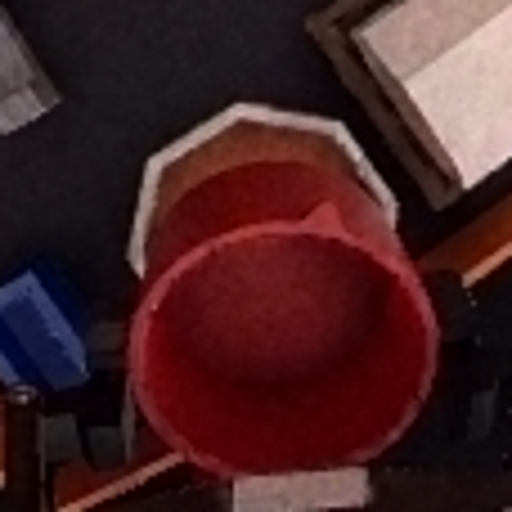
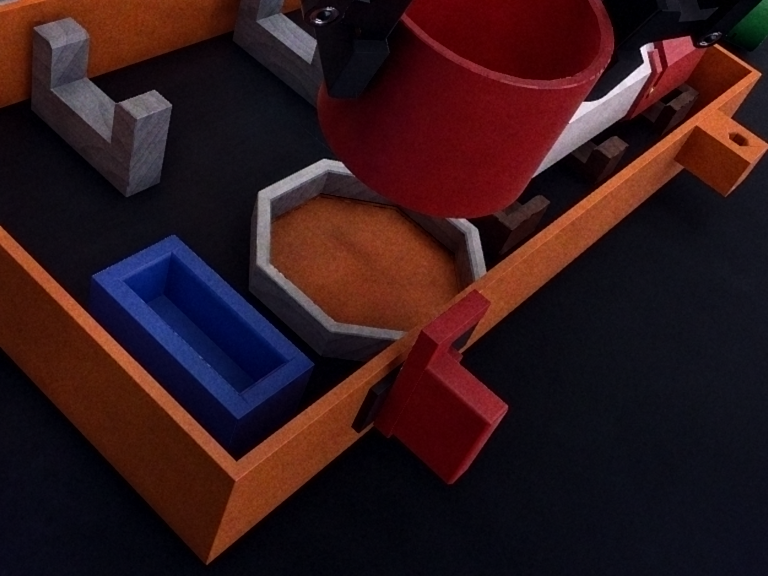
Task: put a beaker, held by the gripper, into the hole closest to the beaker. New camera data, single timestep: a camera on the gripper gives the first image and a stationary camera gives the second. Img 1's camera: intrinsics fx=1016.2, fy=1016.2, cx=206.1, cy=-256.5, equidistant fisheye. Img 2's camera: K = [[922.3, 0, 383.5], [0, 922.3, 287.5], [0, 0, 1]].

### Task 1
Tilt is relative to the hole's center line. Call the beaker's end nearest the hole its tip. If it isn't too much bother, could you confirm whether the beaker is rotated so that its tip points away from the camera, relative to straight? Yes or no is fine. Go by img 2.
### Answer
Yes
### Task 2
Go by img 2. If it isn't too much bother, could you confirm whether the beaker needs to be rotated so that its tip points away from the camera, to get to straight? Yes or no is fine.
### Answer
No
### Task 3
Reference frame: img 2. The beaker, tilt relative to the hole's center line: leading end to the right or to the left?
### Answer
Left
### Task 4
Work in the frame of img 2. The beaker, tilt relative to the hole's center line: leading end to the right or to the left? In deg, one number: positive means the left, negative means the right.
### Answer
+3
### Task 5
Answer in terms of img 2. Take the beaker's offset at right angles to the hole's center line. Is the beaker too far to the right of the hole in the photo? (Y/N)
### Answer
Y
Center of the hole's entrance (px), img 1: (263, 235)
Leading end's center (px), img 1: (273, 278)
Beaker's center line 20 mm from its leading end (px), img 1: (278, 314)
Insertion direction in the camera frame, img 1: [0.02, 0.25, 0.97]
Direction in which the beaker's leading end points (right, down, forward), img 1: [0.02, 0.14, 0.99]
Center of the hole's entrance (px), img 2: (375, 244)
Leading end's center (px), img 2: (426, 130)
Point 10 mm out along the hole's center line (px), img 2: (385, 219)
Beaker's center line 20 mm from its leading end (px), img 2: (457, 70)
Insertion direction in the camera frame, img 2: [-0.29, 0.65, 0.70]
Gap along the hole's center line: 42 mm
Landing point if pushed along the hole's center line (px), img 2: (378, 246)
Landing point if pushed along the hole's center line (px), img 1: (266, 236)
